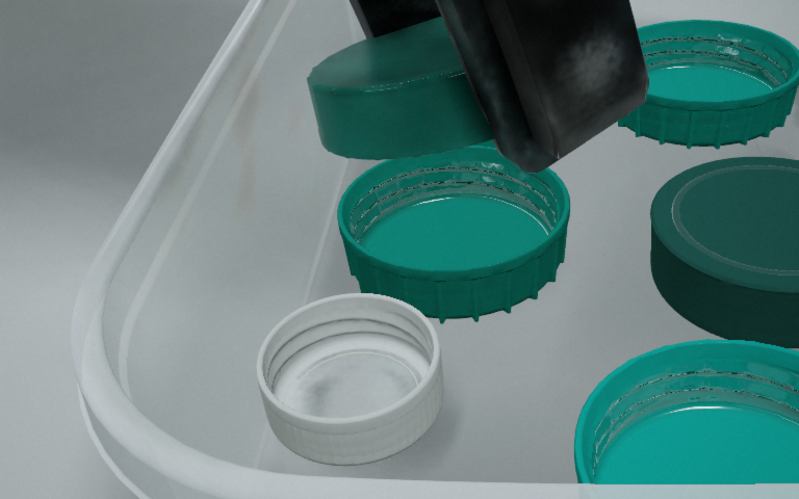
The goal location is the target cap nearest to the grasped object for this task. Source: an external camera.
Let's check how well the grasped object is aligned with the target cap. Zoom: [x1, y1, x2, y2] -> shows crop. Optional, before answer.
[250, 30, 690, 470]
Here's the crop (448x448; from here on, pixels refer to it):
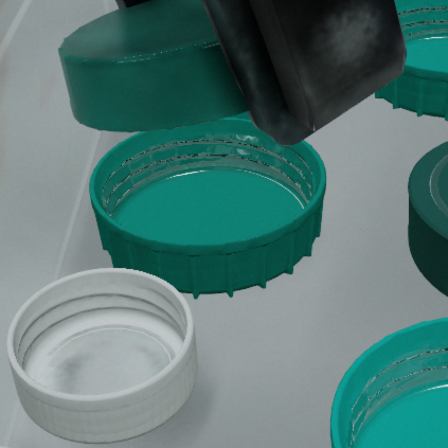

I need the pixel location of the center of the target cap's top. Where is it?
(206, 174)

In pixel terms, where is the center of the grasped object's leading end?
(204, 79)

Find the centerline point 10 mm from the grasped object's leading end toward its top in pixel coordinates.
(190, 15)

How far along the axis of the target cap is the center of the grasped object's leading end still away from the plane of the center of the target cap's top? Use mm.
22.3 mm

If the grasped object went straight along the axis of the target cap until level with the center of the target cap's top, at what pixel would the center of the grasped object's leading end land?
(212, 199)

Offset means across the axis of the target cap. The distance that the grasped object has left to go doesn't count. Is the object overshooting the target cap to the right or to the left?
right

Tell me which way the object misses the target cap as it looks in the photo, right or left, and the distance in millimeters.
Right, 0.8 millimeters

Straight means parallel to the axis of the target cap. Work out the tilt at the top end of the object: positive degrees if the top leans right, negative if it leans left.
-8°

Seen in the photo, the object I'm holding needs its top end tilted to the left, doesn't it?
No

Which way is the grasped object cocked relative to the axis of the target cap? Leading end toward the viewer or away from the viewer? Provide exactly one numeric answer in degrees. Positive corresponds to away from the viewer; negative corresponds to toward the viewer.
-11

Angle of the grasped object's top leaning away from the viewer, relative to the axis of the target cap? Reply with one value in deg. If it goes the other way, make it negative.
11

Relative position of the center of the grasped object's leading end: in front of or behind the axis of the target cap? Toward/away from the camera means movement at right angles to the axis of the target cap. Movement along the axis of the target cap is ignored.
In front

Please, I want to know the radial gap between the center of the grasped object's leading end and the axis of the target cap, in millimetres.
7.8 mm
